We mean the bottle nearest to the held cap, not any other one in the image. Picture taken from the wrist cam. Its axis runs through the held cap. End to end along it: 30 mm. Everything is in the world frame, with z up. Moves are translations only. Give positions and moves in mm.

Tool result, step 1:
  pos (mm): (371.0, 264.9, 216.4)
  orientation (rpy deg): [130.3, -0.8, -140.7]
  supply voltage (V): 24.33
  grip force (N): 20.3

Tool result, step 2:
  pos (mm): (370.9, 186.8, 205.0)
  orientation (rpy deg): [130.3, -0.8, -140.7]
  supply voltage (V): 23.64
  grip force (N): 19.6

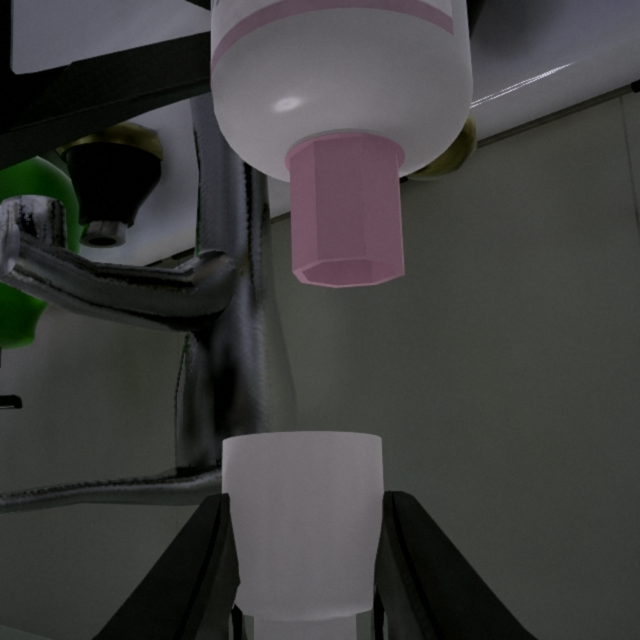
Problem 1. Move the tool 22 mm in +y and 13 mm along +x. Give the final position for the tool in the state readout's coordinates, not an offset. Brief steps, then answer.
Now at (370.9, 186.8, 205.0)
Move by (13.0, 22.0, 0.0)
x: 370.9 + 13.0 = 383.9
y: 186.8 + 22.0 = 208.8
z: 205.0 + 0.0 = 205.0
So: (383.9, 208.8, 205.0)
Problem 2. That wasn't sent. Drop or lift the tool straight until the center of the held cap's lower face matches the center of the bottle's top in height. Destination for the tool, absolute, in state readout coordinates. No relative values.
(370.9, 186.8, 178.7)
